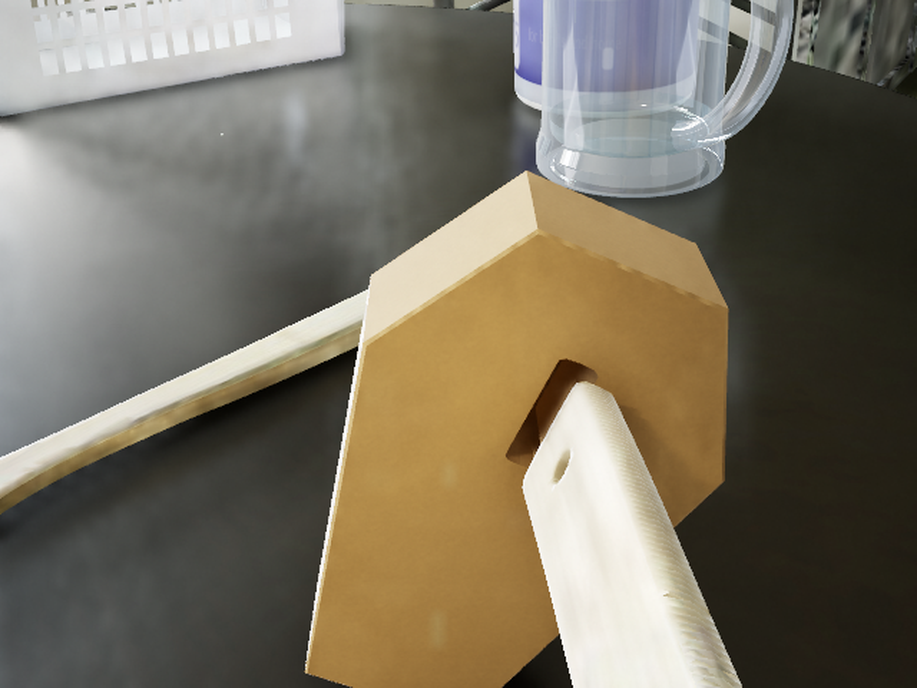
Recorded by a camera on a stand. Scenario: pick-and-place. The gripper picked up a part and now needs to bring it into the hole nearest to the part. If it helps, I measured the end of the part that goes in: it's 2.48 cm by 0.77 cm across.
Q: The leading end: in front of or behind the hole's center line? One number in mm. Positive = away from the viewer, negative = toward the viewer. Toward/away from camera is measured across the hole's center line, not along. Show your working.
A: Leading end at (564, 436), hole at (550, 416)
Gap along the axis ≈ 8.1 mm
Pushed straight in, it lands at (560, 412)
Its miss has a component of 2.1 px toward the viewer
Scale that way ≈ 4.35 px/mm
Offset = 2.1 / 4.35 = 0.5 mm
Answer: -0.5

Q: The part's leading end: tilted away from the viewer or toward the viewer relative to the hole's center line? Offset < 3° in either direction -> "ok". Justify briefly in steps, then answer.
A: If it were straight, the part would be seen about 34° from end-on
It's seen about 24° from end-on
Its tail end leans 34 - 24 = 10° toward the viewer, so its leading end points away from the viewer
Answer: away

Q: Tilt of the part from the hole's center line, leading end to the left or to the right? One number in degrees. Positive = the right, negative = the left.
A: -3

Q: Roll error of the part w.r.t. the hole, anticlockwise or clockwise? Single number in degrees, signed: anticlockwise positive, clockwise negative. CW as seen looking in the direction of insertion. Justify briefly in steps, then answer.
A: Across its leading end, its midline runs from (547, 428) to (581, 443)
Matched to the hole, that would run from (547, 429) to (581, 443)
So it's rolled about 2° clockwise
Answer: -2
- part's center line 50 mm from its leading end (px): (606, 572)
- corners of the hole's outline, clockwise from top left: (561, 355), (601, 371), (541, 473), (502, 458)
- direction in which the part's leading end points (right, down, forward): [-0.03, -0.31, 0.95]
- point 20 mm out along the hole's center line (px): (560, 477)
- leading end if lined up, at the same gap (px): (554, 439)
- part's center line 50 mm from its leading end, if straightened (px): (598, 626)
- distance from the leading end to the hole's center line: 2.0 mm
